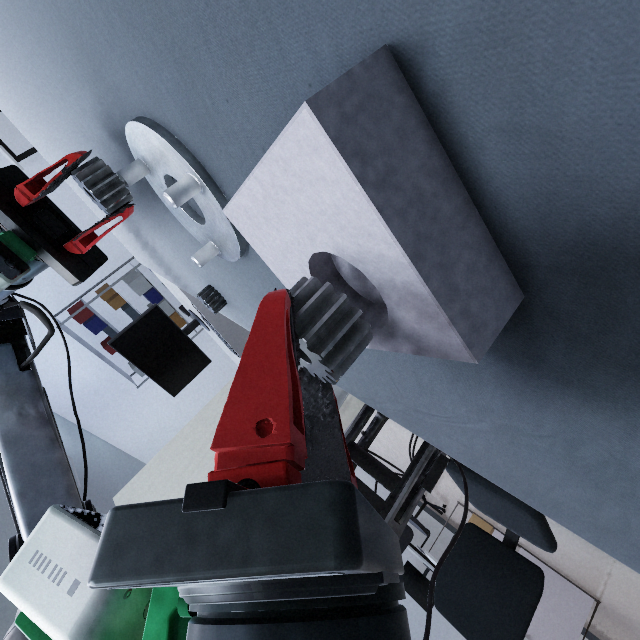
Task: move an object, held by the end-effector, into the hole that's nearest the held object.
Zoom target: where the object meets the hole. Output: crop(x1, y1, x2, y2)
crop(250, 190, 430, 370)
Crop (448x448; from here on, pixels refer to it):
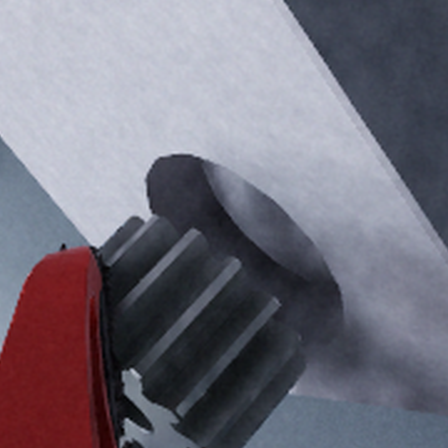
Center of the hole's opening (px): (239, 255)
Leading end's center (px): (212, 301)
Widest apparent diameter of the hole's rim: 253 px
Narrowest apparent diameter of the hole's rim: 111 px
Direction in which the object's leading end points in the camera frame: [0.64, -0.70, 0.32]
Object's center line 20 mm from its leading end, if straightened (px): (138, 378)
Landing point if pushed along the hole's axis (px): (240, 271)

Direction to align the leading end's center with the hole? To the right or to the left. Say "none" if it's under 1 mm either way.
Left

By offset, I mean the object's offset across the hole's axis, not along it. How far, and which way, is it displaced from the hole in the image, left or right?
2.1 mm right

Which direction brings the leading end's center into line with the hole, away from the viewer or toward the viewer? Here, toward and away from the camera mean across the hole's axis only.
Toward

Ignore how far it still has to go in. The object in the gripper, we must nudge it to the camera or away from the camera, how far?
To the camera, 4.6 mm.
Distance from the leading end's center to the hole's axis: 5.0 mm
